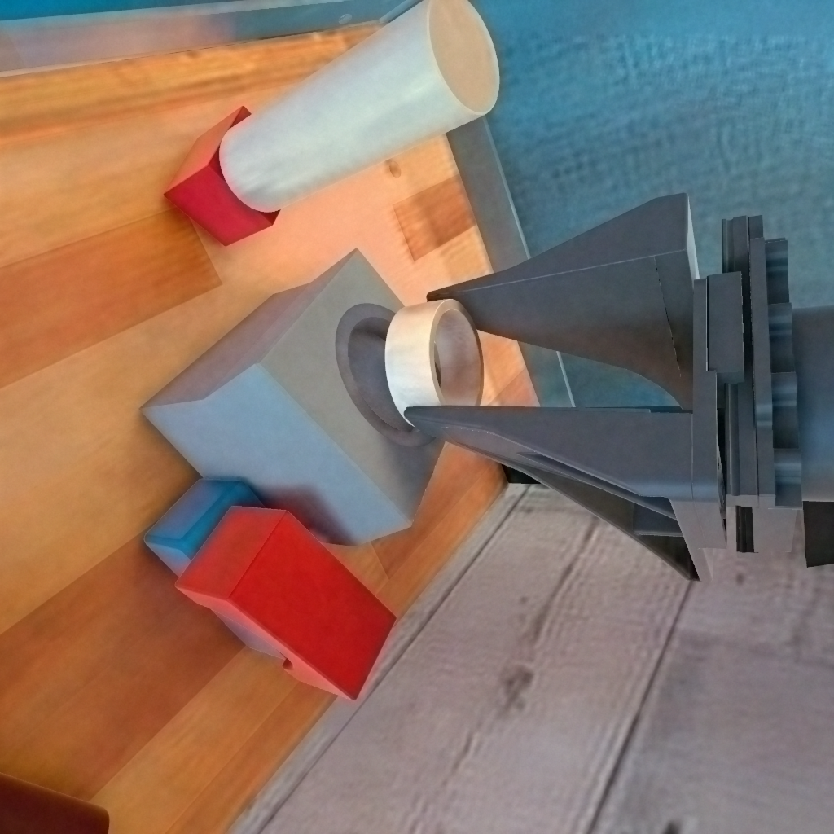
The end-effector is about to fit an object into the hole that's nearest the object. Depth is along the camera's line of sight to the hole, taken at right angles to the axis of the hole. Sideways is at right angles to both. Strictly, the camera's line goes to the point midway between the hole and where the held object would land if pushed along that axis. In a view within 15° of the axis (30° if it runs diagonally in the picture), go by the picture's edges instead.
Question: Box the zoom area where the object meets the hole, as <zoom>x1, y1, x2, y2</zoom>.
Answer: <zoom>320, 280, 540, 500</zoom>
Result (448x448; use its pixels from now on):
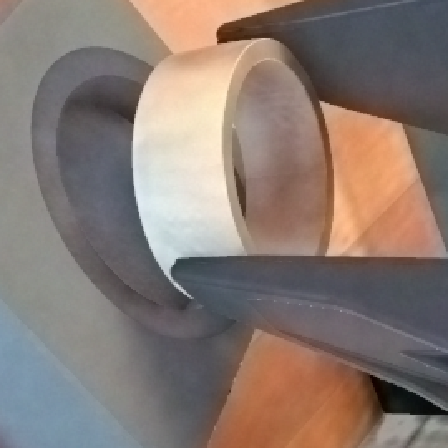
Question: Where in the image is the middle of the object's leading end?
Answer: (197, 177)
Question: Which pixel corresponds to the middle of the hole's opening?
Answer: (152, 190)
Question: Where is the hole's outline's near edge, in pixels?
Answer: (81, 229)
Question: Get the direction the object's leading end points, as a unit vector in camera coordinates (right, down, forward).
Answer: [-0.87, 0.07, 0.49]
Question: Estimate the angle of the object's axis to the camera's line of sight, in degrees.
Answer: 61
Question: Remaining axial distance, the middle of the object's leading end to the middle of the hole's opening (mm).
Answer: 9.5 mm
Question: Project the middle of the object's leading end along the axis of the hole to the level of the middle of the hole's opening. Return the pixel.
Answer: (155, 200)
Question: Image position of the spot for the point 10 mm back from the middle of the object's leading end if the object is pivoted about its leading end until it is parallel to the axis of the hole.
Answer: (245, 151)
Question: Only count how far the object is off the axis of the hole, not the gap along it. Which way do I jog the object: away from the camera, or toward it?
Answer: away
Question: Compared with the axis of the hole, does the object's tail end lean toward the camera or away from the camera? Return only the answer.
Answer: Away
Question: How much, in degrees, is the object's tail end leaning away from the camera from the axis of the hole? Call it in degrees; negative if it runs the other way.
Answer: 3
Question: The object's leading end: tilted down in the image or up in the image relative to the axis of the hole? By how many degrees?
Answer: 19° up
